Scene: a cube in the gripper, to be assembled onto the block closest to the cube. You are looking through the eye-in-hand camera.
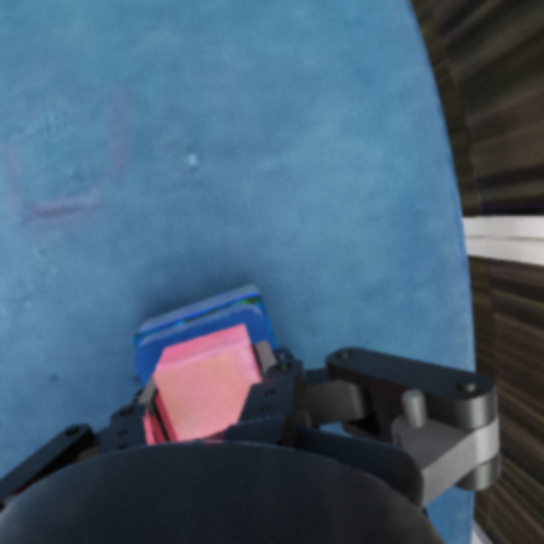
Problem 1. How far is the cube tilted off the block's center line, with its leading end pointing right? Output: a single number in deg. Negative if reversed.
-1
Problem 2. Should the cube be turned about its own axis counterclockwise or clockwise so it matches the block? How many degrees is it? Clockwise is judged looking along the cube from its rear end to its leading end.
2° counterclockwise
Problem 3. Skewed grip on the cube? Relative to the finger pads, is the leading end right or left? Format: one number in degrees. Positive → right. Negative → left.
0
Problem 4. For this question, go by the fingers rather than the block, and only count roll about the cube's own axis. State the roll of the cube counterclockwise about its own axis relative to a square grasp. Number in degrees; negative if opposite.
0
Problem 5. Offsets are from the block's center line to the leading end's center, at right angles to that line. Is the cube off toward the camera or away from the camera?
toward the camera
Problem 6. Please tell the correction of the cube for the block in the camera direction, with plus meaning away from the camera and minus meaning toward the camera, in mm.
+8.8 mm
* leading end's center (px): (216, 373)
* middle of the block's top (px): (216, 390)
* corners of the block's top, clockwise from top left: (126, 349), (260, 303), (301, 427), (177, 466)
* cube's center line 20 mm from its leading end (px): (216, 390)
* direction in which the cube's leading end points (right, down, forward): [0.00, -0.15, 0.99]
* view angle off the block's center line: 21°
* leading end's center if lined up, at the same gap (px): (216, 392)
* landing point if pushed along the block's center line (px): (216, 371)
